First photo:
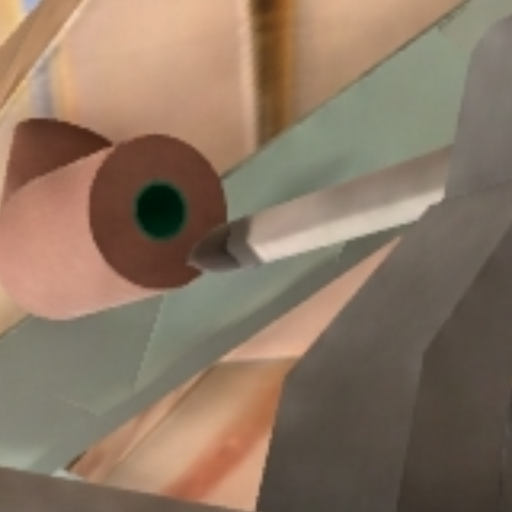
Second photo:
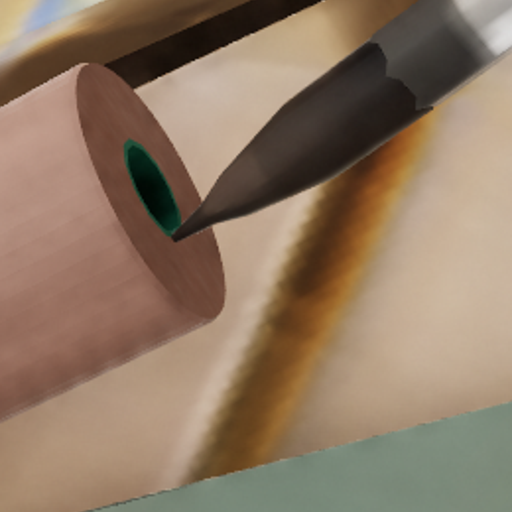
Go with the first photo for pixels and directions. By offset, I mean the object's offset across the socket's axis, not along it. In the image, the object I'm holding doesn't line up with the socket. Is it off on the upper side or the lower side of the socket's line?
lower
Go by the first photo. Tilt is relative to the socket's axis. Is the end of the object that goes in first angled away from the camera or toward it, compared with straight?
away
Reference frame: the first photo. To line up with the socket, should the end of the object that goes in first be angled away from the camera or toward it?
toward
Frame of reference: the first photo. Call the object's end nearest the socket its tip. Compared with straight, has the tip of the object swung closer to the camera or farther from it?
farther
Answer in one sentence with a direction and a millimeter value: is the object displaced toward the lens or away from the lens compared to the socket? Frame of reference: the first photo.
It is displaced 0.6 mm away from the lens.
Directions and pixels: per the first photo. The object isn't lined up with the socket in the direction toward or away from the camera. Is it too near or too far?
Too far
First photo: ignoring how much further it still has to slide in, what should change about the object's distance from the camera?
make it closer
